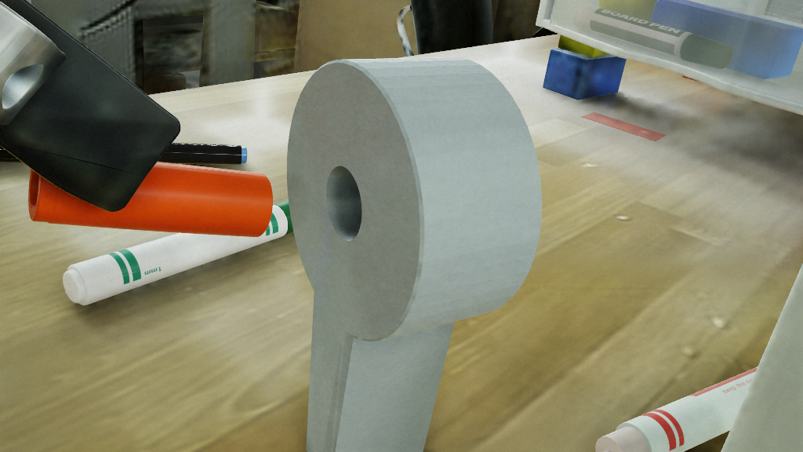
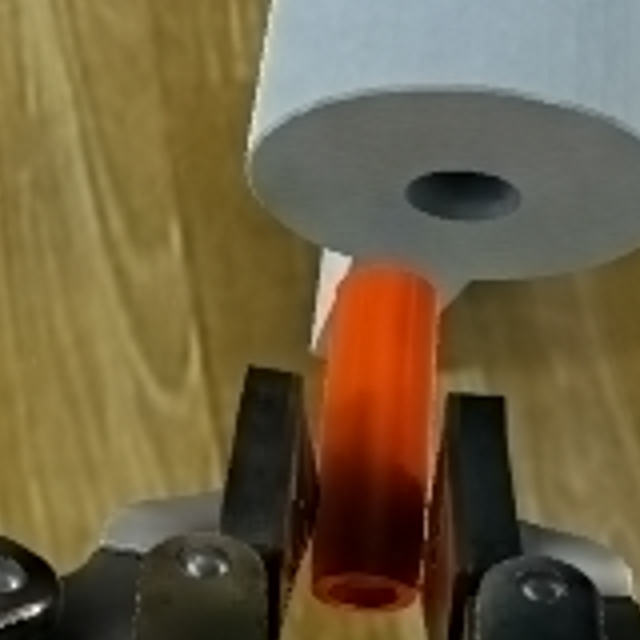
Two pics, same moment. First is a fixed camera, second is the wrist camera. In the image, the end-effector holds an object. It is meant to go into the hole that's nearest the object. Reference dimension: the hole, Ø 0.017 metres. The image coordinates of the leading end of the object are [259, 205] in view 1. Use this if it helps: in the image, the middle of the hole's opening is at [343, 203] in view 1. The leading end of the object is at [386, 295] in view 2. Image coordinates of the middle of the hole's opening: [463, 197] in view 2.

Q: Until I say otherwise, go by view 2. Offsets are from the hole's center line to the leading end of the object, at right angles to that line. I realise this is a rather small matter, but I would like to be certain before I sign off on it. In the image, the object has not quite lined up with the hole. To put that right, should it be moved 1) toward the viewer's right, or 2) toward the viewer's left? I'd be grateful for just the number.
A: 1
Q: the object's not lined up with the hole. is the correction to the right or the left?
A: to the right
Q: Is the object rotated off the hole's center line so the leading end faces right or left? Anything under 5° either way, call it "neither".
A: neither
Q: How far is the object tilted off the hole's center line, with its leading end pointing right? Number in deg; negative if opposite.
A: -1
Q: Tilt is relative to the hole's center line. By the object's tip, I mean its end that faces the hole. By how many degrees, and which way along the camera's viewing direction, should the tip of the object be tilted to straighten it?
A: 12° toward the camera
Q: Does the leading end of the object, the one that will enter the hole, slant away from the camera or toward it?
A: away
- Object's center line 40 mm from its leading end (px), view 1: [68, 189]
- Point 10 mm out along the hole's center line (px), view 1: [303, 209]
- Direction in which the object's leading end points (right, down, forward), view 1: [0.81, 0.06, 0.58]
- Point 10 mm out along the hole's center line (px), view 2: [458, 259]
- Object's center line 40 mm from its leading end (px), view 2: [366, 551]
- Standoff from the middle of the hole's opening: 16 mm
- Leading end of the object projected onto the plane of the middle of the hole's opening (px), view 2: [397, 192]
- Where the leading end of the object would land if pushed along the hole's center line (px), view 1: [324, 196]
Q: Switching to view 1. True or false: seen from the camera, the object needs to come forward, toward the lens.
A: True
